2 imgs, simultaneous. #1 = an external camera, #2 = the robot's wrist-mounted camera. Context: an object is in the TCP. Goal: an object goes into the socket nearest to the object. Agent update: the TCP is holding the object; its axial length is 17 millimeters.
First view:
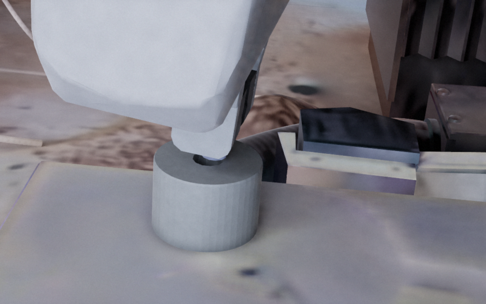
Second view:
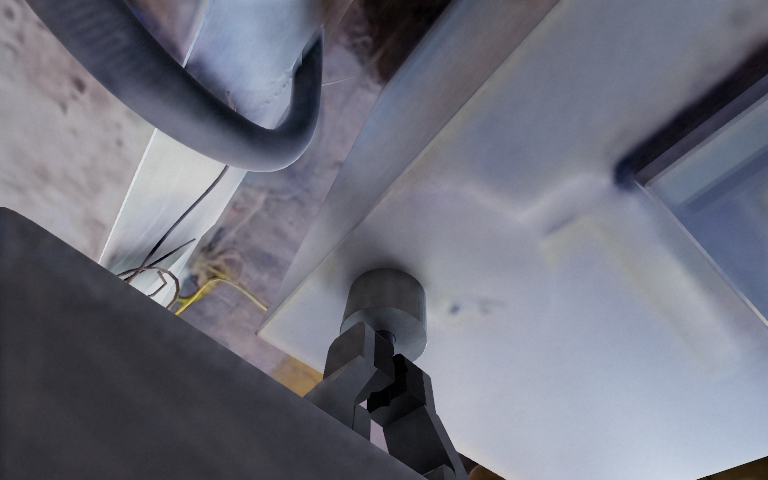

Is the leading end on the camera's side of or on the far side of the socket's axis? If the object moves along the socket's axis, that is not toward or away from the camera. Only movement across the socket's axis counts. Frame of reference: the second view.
Camera's side

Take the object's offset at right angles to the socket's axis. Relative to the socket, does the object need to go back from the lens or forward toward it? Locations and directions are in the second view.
Back from the lens, 1.7 mm.

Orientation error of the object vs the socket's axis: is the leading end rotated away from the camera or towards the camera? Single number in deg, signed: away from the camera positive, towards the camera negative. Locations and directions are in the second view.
1

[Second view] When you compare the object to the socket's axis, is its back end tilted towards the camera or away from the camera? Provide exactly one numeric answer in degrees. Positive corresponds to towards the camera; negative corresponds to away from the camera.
1
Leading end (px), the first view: [213, 154]
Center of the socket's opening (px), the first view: [208, 158]
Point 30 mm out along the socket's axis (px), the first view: [213, 68]
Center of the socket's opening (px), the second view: [383, 339]
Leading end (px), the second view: [383, 338]
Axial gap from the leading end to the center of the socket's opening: 1.2 mm
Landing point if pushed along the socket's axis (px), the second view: [384, 336]
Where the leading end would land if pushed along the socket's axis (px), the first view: [213, 158]
